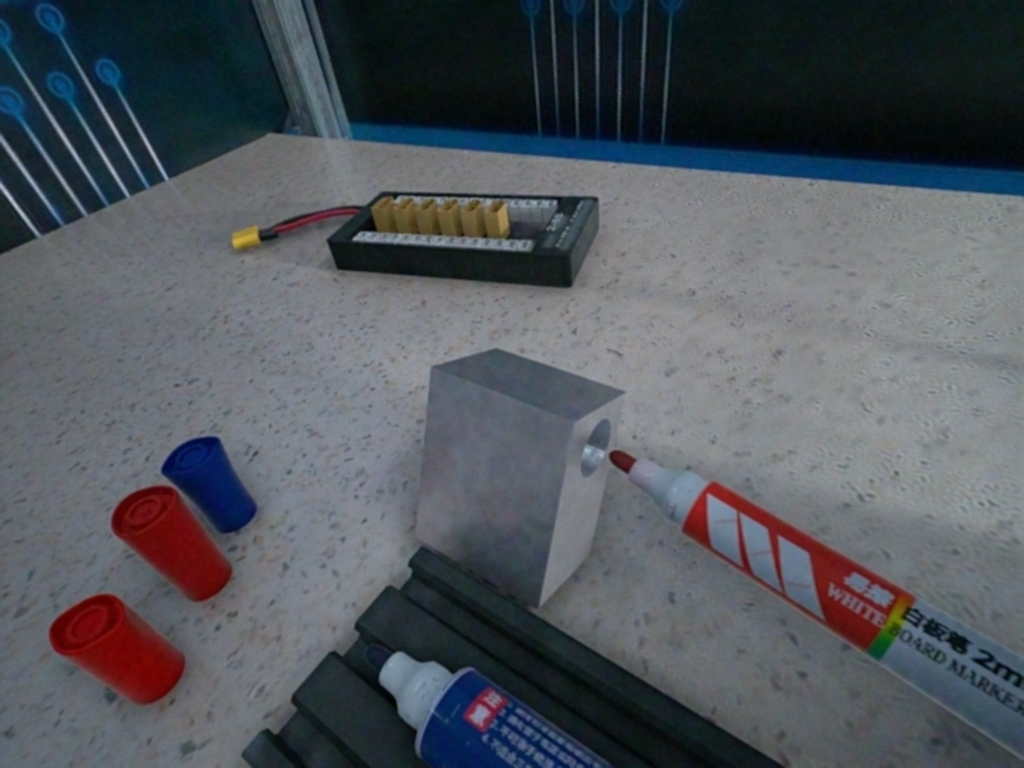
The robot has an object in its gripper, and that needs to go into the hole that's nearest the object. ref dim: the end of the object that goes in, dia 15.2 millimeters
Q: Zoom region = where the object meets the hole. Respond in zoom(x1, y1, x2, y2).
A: zoom(550, 330, 850, 630)
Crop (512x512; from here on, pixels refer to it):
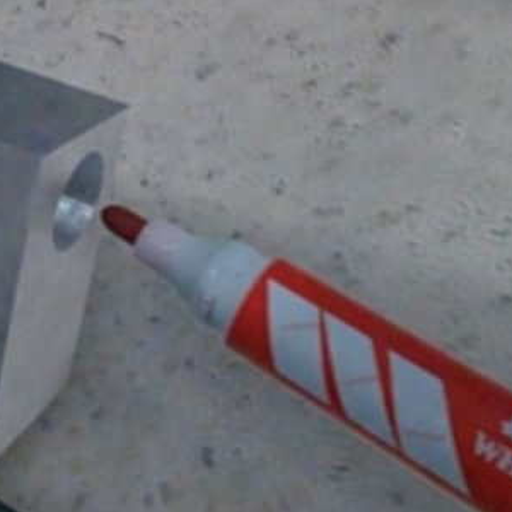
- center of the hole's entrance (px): (78, 201)
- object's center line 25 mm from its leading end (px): (244, 297)
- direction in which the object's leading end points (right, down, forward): [-0.72, -0.43, 0.55]
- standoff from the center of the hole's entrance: 1.4 mm
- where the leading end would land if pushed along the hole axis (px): (94, 206)
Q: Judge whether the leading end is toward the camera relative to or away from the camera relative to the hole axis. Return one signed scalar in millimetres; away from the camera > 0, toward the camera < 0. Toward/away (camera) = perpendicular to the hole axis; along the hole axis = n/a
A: +7.7
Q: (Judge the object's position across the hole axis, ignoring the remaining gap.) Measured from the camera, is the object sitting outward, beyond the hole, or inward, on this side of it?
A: Outward
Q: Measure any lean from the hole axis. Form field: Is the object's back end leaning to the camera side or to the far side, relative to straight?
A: The back end leans 3.8° to the camera side.
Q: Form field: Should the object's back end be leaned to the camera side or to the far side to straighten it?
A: The back end should be leaned 3.8° to the far side.
